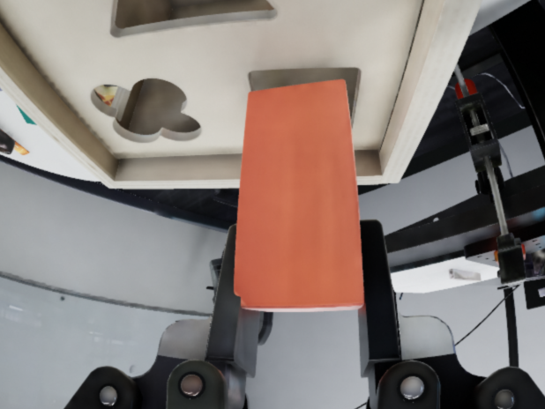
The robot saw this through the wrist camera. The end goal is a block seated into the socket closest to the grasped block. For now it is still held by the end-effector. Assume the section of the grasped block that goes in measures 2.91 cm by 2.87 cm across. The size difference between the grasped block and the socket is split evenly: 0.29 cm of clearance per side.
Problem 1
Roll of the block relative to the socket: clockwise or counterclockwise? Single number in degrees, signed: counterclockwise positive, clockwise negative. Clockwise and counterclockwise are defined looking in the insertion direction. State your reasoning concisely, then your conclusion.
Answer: Across its leading end, its midline runs from [261, 117] to [348, 106]
Matched to the socket, that would run from [259, 113] to [348, 110]
So it's rolled about 9° counterclockwise
=> +9
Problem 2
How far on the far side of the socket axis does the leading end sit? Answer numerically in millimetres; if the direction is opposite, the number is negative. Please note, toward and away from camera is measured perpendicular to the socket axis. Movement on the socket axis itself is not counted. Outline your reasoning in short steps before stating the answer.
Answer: Leading end at [304, 112], socket at [305, 104]
Gap along the axis ≈ 6.5 mm
Pushed straight in, it lands at [304, 96]
Its miss has a component of 7.7 px closer to the camera
Scale that way ≈ 1.85 px/mm
Offset = 7.7 / 1.85 = 4.2 mm
=> -4.2
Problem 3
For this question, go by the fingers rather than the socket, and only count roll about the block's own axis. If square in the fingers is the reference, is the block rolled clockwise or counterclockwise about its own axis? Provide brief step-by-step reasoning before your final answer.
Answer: Across its leading end, its midline runs from [261, 117] to [348, 106]
Square in the fingers, that would run from [260, 115] to [349, 109]
So it's rolled about 7° counterclockwise
=> counterclockwise
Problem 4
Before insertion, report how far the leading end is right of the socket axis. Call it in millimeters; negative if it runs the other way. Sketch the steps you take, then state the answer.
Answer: Leading end at [304, 112], socket at [305, 104]
Gap along the axis ≈ 6.5 mm
Pushed straight in, it lands at [304, 96]
Its miss has a component of 1.6 px left
Scale that way ≈ 2.97 px/mm
Offset = 1.6 / 2.97 = 0.5 mm
=> -0.5
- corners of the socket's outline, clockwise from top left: [246, 71], [361, 67], [351, 131], [262, 133]
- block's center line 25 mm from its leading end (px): [306, 183]
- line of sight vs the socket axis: 52°
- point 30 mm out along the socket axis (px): [307, 184]
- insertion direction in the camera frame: [0.00, -0.89, 0.46]
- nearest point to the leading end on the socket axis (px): [306, 119]
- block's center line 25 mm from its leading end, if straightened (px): [305, 183]
